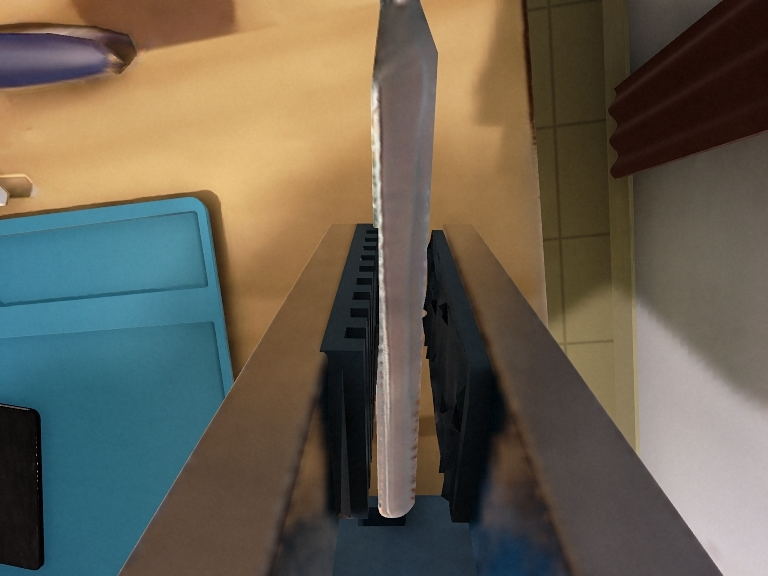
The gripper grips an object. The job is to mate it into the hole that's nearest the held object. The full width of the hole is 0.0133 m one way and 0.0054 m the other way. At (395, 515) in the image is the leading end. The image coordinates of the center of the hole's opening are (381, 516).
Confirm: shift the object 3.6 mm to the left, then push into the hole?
No. Swing the object's tail end 7 deg to the left, pivoting on its leading end. Roll it 14 deg clockwise, as seen from its tail end. Then make that move, and slide it straight in.
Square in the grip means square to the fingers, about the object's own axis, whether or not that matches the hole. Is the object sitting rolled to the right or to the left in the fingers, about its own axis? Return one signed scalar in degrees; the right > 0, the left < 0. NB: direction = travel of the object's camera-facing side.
12
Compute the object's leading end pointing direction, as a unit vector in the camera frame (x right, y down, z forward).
[0.00, 0.89, 0.45]
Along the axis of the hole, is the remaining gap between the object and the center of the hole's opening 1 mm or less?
yes
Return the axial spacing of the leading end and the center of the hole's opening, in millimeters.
0.3
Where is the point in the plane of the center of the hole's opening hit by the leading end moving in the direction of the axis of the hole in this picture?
(395, 515)
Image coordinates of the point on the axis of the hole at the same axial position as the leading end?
(381, 515)
